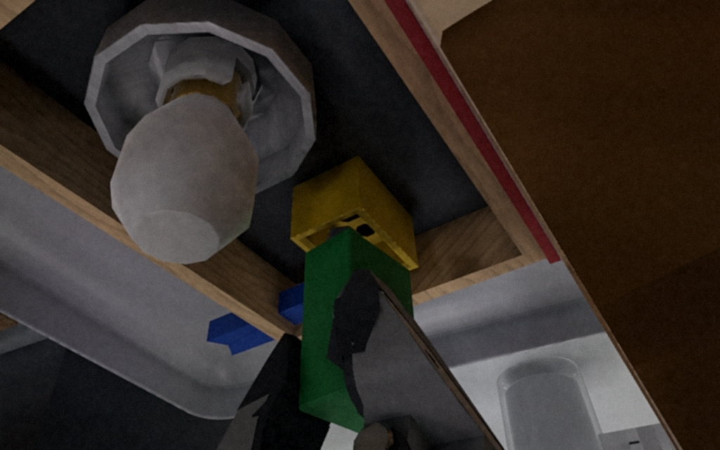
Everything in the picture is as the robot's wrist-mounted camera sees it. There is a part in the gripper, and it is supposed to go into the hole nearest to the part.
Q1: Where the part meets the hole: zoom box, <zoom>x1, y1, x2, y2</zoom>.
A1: <zoom>160, 40, 560, 440</zoom>
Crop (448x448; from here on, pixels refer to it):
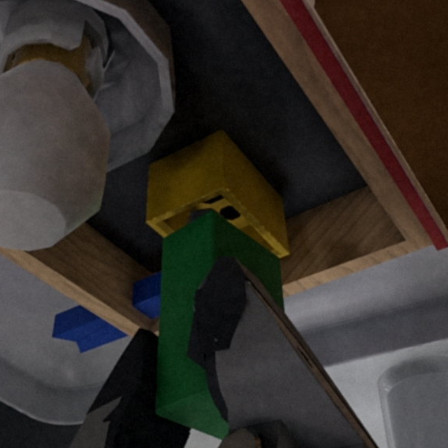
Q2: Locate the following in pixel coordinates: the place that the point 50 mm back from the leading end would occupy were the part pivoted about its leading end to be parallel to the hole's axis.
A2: (225, 394)
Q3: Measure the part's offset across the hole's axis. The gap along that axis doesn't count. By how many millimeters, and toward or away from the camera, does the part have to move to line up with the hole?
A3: 9.7 mm away from the camera.
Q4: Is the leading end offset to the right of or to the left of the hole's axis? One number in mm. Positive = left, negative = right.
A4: 0.4
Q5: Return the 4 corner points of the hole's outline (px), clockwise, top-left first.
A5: (157, 224), (222, 194), (279, 253), (218, 276)
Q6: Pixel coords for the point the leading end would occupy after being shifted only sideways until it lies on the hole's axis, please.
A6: (220, 247)
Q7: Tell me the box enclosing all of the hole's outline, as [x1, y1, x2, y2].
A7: [157, 194, 279, 276]
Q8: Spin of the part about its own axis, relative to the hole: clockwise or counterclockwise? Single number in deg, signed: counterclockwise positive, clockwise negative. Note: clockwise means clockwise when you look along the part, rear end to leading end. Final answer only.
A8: 8.6
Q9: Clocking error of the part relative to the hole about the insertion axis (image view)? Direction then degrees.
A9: CCW 8.6 deg
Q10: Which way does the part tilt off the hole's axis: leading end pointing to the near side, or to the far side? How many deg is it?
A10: Near side, 0.4°
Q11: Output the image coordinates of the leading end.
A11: (218, 227)
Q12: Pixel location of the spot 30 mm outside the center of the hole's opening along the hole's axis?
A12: (224, 327)
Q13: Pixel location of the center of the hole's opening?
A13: (220, 239)
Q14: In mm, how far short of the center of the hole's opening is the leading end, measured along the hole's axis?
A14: 3.1 mm
